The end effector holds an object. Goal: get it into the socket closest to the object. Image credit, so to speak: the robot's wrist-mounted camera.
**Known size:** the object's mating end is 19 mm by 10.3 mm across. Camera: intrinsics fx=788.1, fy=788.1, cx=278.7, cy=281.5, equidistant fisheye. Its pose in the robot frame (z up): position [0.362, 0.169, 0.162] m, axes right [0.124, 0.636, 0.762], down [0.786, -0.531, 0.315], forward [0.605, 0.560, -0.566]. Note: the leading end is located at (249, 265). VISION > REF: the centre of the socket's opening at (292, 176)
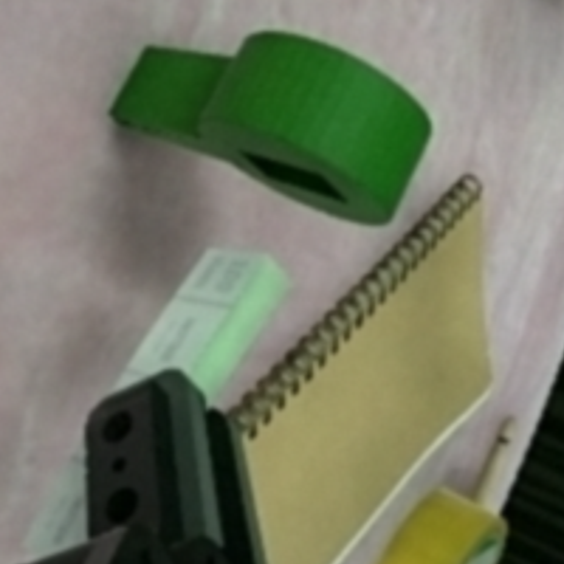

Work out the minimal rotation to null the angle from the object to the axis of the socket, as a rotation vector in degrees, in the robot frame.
[5, 3, 17]

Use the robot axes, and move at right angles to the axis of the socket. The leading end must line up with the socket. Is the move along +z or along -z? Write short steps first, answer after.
Move right ≈ -0.2 mm, along [0.49, 0.36, 0.80]
Move farther from the camera ≈ -3.3 mm, along [0.64, 0.47, -0.61]
z: -0.2 × 0.8 + -3.3 × -0.61 = 1.9 mm
So: +z

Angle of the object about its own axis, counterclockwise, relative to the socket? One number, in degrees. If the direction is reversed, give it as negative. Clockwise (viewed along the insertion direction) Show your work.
Across its leading end, its midline runs from (236, 250) to (261, 278)
Matched to the socket, that would run from (240, 251) to (256, 277)
So it's rolled about 14° counterclockwise
So: 14

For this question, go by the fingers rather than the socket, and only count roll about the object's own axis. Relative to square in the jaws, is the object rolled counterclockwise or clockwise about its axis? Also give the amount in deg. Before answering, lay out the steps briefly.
Across its leading end, its midline runs from (236, 250) to (261, 278)
Square in the fingers, that would run from (238, 251) to (259, 278)
So it's rolled about 6° counterclockwise
So: 6 deg counterclockwise

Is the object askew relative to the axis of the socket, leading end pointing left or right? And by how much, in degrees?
5 deg right

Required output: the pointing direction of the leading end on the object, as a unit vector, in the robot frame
[-0.33, 0.94, -0.10]

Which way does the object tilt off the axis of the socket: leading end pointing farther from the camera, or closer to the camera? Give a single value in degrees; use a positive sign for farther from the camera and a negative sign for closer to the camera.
17

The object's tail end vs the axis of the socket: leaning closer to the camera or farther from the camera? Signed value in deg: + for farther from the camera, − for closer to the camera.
-17

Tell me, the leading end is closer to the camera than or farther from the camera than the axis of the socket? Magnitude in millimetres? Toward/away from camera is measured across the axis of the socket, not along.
Unclear from this view: somewhere between 3.0 mm closer and 9.0 mm farther. I'd look again from closer, or from another side.

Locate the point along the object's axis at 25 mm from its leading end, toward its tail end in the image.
(189, 359)

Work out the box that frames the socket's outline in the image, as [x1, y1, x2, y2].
[234, 148, 351, 204]

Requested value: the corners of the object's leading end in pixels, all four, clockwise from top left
(208, 248), (267, 253), (291, 282), (232, 275)

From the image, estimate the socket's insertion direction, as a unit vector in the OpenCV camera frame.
[0.44, -0.89, 0.10]

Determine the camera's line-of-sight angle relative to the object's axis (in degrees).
68

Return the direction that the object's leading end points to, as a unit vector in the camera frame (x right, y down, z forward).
[0.48, -0.79, 0.38]

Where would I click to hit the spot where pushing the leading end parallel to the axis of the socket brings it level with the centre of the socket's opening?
(292, 179)

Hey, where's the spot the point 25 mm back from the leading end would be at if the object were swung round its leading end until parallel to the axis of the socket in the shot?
(197, 368)
